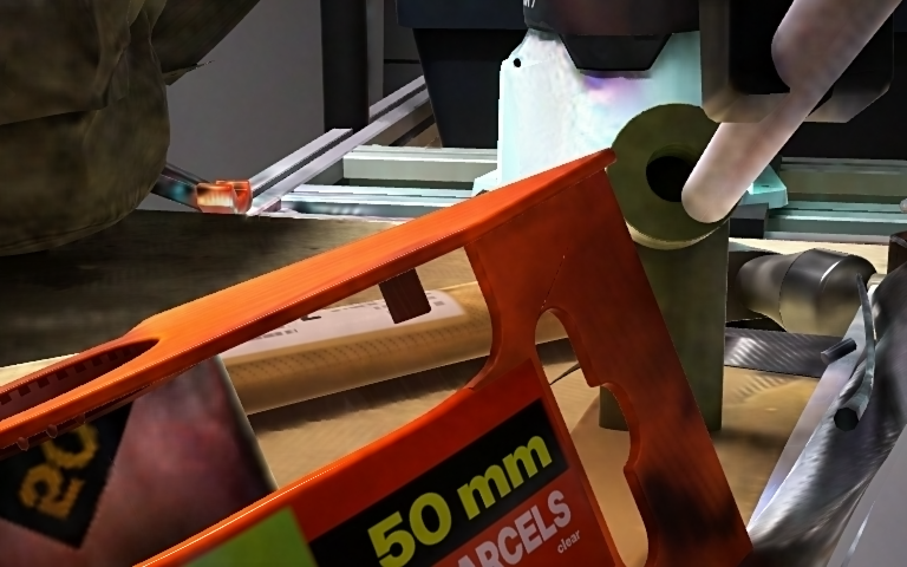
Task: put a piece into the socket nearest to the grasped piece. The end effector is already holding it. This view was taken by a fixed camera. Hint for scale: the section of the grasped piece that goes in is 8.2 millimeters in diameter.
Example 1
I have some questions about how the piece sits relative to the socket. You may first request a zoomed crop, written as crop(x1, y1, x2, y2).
crop(610, 110, 790, 290)
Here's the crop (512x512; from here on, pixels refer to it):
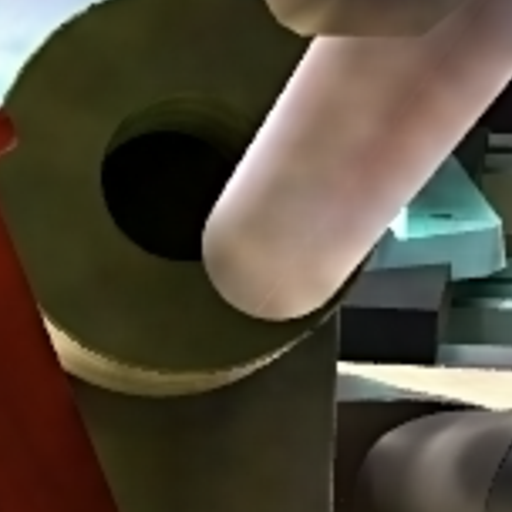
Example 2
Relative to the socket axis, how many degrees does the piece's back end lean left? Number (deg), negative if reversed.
-3
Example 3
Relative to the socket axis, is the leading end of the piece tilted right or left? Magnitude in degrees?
Left, 3°
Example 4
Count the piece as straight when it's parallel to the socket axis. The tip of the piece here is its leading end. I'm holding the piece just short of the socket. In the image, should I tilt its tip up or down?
Up
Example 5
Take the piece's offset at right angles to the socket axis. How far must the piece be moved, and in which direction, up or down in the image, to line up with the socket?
5 mm up
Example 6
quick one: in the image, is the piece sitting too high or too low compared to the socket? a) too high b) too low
b
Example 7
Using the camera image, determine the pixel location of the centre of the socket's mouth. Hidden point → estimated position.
(187,176)
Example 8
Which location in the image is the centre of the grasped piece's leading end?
(274,249)
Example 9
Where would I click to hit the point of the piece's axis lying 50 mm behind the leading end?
(422,39)
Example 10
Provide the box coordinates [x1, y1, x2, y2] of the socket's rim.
[101, 91, 274, 261]
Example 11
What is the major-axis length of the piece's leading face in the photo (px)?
148 px
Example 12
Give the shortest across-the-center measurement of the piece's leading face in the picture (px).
142 px
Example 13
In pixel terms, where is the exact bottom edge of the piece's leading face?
(276,321)
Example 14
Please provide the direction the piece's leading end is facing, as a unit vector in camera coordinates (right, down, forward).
[0.03, 0.13, 0.99]
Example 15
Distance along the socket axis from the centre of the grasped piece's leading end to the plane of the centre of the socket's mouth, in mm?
Unclear from nearly end-on: probably 0 to 12 mm. A look from the side would help.
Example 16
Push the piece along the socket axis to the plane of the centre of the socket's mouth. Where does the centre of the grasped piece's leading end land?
(263,260)
